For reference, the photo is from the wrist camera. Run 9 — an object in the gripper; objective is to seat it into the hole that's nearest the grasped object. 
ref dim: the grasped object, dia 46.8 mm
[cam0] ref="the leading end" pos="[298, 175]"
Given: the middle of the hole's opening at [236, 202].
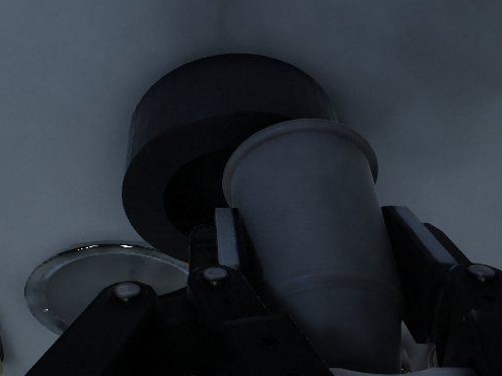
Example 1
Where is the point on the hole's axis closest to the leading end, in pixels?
[237, 218]

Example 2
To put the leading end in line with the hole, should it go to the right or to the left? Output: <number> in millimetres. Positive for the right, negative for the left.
-20.7

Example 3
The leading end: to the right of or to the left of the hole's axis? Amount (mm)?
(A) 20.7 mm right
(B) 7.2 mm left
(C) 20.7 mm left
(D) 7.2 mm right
A

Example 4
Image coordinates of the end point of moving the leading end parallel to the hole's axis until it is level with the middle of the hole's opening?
[295, 159]

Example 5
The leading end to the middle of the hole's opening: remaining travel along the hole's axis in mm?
7.3 mm

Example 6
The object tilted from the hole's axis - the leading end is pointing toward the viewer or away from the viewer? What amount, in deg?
0°

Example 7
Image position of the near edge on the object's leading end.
[295, 116]

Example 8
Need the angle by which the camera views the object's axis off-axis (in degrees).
45

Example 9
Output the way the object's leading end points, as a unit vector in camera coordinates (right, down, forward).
[0.00, -0.73, 0.68]

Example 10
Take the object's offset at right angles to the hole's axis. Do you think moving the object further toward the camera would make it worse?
Yes

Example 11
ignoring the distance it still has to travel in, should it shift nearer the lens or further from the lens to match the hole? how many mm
further from the lens, 17.1 mm

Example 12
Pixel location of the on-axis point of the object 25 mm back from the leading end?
[309, 238]
